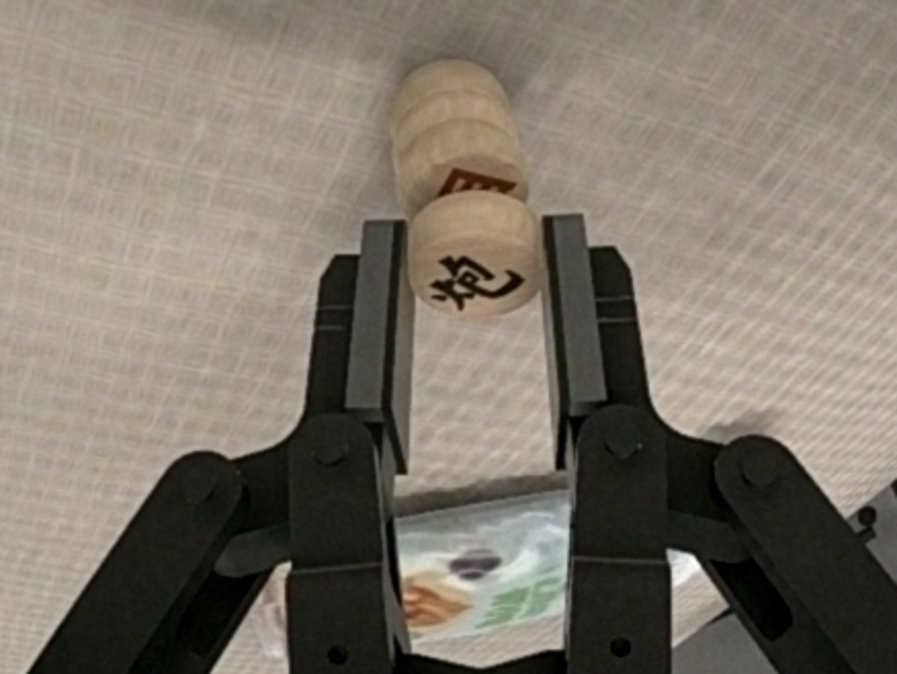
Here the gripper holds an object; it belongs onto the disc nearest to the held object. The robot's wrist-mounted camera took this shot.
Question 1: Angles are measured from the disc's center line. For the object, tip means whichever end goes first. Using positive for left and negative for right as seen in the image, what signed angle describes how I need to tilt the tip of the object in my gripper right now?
10°
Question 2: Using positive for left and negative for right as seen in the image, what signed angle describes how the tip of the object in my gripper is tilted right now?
-10°
